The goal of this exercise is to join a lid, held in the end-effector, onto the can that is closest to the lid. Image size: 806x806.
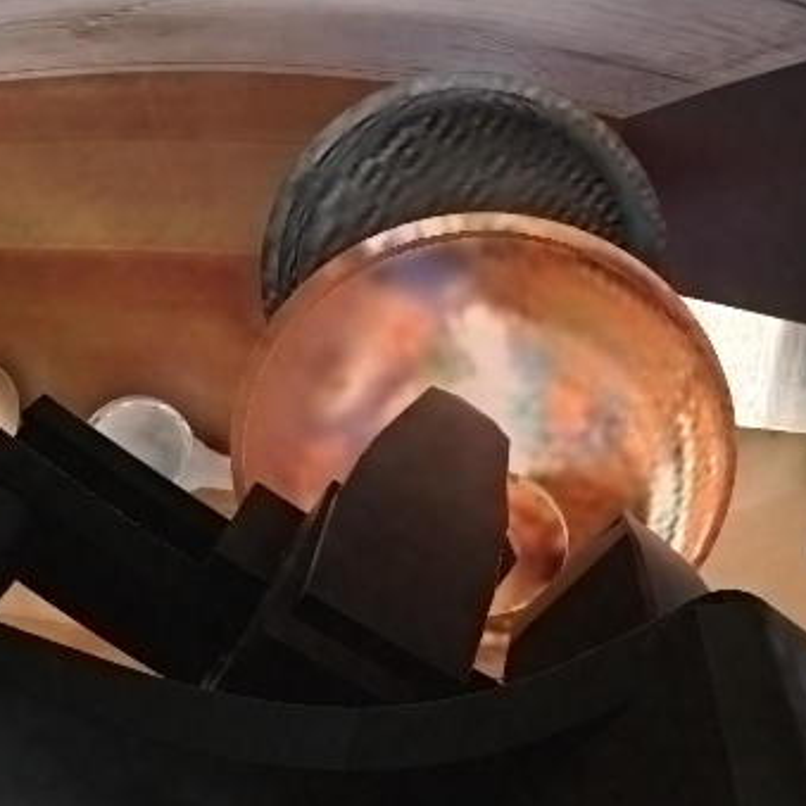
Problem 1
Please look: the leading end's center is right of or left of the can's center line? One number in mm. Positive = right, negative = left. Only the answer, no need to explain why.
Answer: 1.6

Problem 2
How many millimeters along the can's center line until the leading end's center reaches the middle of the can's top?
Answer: Hard to tell from nearly end-on: probably 4 to 17 mm. A look from the side would help.
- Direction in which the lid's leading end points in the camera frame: [-0.03, -0.40, 0.91]

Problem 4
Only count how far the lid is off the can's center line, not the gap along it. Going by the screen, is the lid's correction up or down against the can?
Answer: The correction is up on the screen.

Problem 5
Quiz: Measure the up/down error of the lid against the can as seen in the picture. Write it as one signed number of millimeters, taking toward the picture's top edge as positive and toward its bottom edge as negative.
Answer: -31.1 mm
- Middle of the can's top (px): (470, 279)
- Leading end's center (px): (484, 476)

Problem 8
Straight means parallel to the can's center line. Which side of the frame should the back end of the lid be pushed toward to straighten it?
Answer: Right
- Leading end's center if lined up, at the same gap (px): (473, 283)
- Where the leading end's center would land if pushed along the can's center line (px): (481, 464)

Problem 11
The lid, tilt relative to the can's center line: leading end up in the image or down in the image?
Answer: Up

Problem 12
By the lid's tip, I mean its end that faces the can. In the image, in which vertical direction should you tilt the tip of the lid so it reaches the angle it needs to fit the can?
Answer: Down
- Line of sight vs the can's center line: 7°
